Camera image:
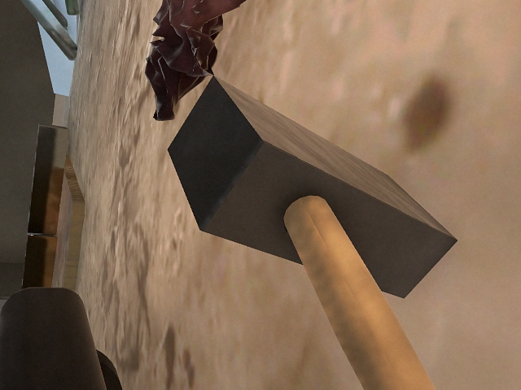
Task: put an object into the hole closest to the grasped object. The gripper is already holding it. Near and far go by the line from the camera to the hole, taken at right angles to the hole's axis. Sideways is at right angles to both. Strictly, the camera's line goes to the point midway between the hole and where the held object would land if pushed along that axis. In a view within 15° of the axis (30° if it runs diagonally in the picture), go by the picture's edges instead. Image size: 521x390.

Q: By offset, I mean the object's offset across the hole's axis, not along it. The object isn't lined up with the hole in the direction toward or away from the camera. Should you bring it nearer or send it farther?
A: Farther
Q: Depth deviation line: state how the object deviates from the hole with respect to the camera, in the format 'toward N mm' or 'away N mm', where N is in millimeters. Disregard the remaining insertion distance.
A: toward 3.3 mm
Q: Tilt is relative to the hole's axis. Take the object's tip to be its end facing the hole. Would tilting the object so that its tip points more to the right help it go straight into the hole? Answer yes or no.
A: no
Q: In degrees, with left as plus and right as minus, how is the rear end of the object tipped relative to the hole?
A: +5°
